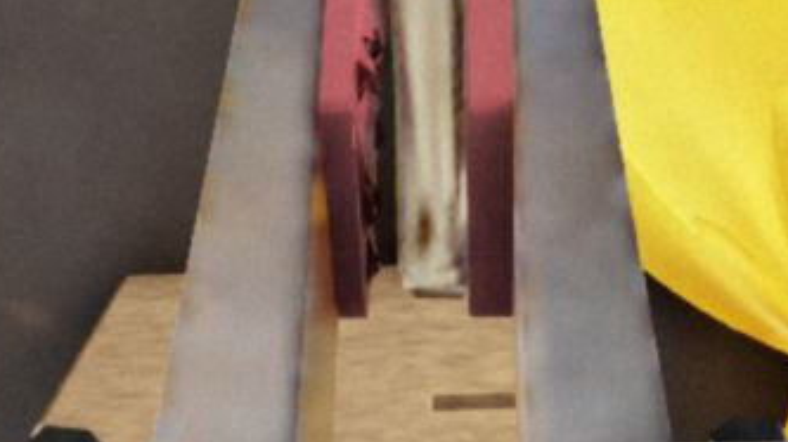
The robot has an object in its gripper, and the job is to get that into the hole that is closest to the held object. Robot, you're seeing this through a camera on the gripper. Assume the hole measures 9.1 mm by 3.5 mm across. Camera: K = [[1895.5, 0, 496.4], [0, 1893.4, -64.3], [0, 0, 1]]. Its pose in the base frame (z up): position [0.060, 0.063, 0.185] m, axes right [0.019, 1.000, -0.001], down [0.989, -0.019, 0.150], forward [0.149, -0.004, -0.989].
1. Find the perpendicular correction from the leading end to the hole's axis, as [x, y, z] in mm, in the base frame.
[-0.1, 3.6, 10.0]
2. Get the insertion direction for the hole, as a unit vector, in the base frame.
[1.00, 0.02, 0.00]
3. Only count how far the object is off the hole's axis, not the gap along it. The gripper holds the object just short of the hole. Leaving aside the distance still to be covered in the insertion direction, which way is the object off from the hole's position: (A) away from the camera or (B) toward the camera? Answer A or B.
A
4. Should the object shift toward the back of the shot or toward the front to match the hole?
Toward the front
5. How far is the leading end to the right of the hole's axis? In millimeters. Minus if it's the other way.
-3.2
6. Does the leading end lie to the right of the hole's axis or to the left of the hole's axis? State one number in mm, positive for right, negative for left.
-3.2
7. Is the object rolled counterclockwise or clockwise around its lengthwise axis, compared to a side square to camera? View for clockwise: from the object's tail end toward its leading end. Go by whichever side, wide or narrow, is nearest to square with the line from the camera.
clockwise
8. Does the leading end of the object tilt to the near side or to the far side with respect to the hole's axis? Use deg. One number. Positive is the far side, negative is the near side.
+18
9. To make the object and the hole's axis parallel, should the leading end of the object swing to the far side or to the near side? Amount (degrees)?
18 degrees to the near side
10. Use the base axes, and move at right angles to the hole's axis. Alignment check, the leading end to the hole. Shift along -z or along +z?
+z
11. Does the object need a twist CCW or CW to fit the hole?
It needs a 6° twist CCW.
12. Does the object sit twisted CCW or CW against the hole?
It sits twisted 6° CW.
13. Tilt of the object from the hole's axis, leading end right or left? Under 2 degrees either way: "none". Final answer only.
none
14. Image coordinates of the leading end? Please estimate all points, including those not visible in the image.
(438, 296)
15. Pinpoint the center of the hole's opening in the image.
(479, 401)
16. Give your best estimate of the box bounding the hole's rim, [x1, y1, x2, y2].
[427, 392, 530, 410]
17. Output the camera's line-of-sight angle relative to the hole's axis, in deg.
68
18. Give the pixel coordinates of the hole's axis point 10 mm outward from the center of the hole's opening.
(474, 292)
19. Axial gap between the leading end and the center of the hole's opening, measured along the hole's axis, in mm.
6.3 mm
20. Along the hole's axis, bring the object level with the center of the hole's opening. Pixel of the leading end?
(441, 360)
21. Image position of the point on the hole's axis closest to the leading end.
(476, 333)
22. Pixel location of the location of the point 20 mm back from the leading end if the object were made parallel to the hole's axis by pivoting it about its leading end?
(429, 85)
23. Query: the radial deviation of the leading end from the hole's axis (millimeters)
10.6
